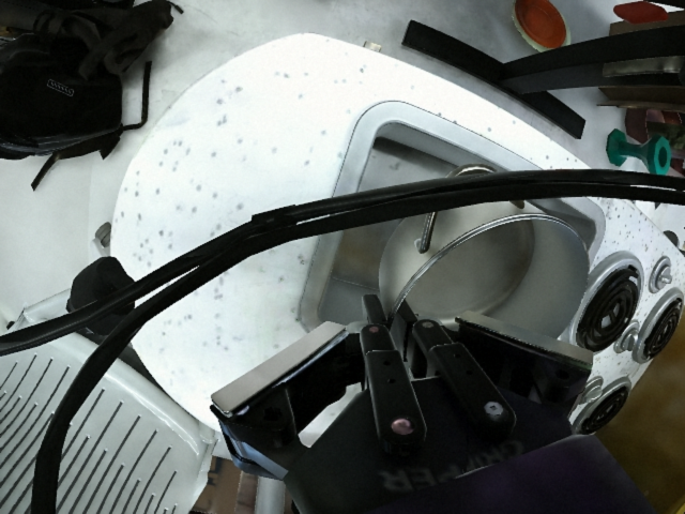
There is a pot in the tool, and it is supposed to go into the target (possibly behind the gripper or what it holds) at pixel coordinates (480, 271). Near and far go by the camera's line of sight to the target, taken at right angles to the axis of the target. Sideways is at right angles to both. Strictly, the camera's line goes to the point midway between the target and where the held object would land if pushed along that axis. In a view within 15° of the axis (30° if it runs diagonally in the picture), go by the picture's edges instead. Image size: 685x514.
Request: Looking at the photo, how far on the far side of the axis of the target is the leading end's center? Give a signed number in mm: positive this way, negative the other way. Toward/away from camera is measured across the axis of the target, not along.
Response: -32.5

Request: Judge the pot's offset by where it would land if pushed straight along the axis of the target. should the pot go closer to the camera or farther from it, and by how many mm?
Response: farther from the camera, 32.5 mm

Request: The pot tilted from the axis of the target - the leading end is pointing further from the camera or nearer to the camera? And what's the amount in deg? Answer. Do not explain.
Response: Nearer, 7°

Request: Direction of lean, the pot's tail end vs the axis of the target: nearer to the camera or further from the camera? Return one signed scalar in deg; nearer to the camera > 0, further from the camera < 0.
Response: -7

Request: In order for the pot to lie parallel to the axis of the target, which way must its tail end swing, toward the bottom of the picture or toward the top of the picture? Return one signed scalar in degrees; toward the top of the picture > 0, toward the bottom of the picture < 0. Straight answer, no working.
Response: 7

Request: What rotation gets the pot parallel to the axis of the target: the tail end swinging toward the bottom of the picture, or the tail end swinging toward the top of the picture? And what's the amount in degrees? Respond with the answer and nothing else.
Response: Up, 7°
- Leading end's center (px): x=459, y=261
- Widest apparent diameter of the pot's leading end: 147 px
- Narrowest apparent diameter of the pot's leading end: 113 px
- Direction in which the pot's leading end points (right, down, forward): [-0.07, -0.54, 0.84]
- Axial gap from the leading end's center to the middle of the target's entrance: 17.1 mm
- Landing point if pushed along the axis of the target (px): x=451, y=252
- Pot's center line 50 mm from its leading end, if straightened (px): x=493, y=296
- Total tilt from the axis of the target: 10°
